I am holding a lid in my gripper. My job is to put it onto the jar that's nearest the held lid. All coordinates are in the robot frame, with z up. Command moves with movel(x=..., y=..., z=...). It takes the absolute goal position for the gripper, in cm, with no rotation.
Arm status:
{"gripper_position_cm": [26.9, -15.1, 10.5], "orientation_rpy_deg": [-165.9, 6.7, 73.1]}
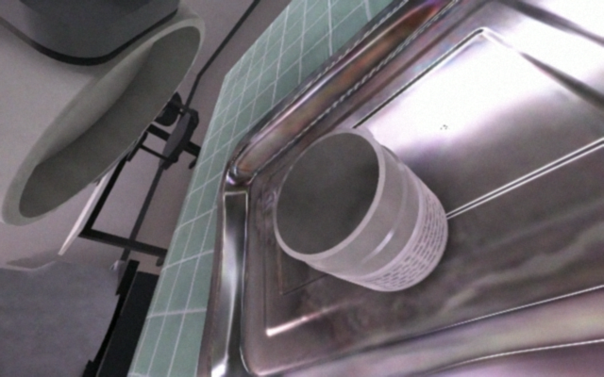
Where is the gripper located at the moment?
[26.9, -15.1, 10.5]
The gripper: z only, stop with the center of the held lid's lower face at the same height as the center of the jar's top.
movel(x=26.9, y=-15.1, z=5.2)
